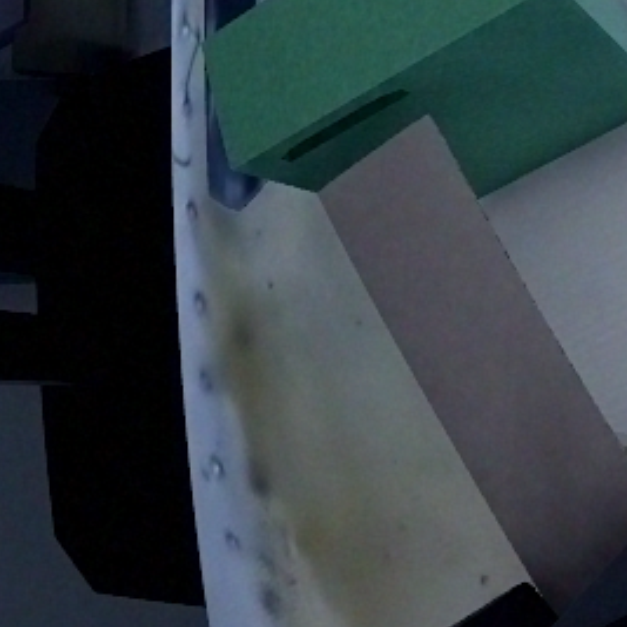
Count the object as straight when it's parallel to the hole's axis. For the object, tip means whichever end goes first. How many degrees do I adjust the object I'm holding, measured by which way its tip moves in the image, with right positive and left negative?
9°

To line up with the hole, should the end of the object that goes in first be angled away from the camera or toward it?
away

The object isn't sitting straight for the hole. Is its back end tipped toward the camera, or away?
Away

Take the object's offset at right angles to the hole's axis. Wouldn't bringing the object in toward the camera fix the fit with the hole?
No

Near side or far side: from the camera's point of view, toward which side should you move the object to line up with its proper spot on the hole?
Far side

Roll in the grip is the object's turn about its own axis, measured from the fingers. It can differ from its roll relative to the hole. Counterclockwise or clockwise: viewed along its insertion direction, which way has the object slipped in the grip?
It has slipped counterclockwise in the grip.

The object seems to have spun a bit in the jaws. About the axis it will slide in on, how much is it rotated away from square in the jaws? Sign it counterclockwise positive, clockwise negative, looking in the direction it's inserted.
3°

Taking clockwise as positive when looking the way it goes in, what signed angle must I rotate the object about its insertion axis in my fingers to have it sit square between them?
3°

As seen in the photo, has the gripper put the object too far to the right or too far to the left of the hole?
It has put it too far to the right.

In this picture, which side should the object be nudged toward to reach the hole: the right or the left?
It should be nudged toward the left.
